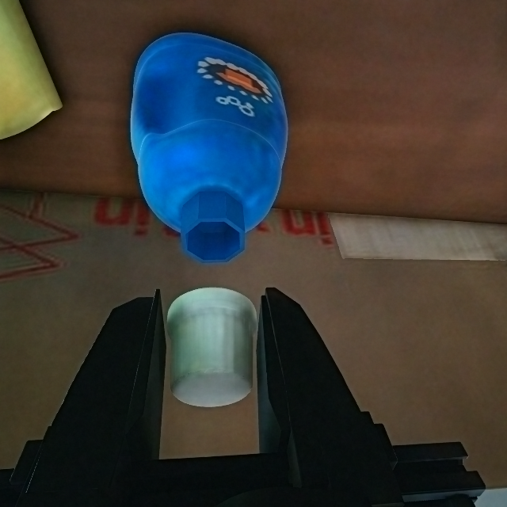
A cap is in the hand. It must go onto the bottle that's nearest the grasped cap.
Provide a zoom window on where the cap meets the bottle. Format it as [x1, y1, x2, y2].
[70, 110, 340, 380]
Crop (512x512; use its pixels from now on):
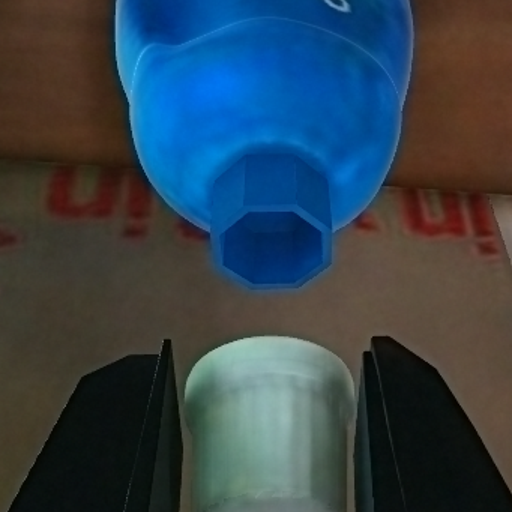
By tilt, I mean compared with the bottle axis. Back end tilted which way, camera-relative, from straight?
Toward the camera.
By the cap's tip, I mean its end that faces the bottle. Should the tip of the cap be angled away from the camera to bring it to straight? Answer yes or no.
no
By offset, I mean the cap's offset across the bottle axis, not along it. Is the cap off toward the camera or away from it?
away
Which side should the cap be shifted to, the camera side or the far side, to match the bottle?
The camera side, 12 mm.
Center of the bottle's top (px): (272, 249)
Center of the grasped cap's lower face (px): (270, 385)
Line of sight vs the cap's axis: 54°
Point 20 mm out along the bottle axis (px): (273, 349)
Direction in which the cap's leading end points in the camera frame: [-0.08, -0.70, 0.71]
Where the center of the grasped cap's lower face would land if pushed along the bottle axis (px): (270, 299)
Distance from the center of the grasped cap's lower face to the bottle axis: 12 mm
